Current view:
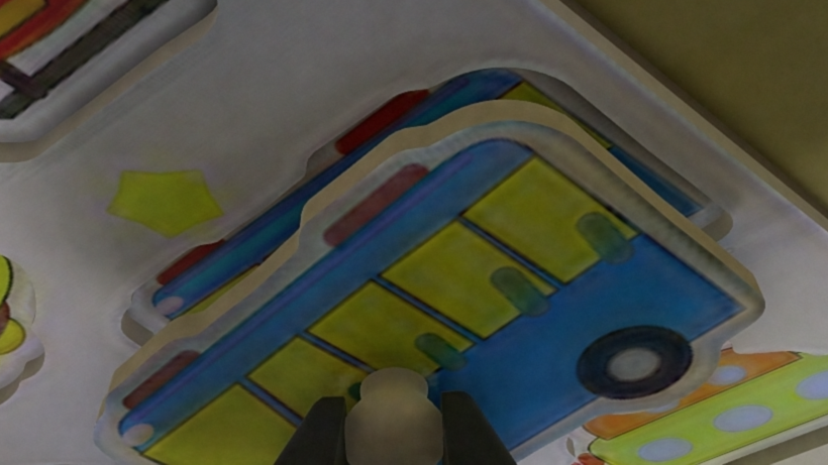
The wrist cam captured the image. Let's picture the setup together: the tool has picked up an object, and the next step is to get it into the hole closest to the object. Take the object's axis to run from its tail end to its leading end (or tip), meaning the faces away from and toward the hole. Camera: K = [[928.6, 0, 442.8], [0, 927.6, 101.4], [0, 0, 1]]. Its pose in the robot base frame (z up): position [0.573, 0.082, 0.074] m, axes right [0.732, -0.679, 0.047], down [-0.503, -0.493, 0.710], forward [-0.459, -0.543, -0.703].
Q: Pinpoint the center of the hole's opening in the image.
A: (397,294)
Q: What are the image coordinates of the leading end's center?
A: (398,372)
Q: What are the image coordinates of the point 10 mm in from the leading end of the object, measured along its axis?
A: (399,445)
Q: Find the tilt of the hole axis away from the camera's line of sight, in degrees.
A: 57
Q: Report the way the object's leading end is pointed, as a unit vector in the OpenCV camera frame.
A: [-0.05, -0.59, 0.81]
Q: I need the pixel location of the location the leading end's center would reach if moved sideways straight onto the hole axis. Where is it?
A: (398,382)
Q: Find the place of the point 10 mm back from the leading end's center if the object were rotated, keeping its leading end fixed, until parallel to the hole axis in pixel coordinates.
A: (399,452)
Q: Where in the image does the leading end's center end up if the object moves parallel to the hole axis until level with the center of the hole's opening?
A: (397,283)
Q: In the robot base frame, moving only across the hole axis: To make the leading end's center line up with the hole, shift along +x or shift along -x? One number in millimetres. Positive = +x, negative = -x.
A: -2
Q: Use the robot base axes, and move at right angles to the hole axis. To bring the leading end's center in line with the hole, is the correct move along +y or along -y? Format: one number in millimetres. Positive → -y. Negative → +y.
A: 2
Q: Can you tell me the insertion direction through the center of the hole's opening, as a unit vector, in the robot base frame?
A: [0.00, 0.00, -1.00]
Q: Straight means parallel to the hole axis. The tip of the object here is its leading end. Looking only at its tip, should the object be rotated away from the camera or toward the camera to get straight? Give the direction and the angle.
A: Toward the camera, 9°
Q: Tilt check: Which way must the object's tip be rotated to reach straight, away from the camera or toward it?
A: The tip must be rotated 9° toward the camera.
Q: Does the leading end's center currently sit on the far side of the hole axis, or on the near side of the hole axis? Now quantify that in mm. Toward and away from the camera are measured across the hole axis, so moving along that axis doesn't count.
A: 3 mm to the near side
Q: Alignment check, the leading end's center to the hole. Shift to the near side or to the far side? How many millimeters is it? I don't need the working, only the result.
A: 3 mm to the far side
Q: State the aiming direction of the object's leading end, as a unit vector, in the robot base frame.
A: [-0.11, -0.12, -0.99]
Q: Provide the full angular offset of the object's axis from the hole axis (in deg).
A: 9
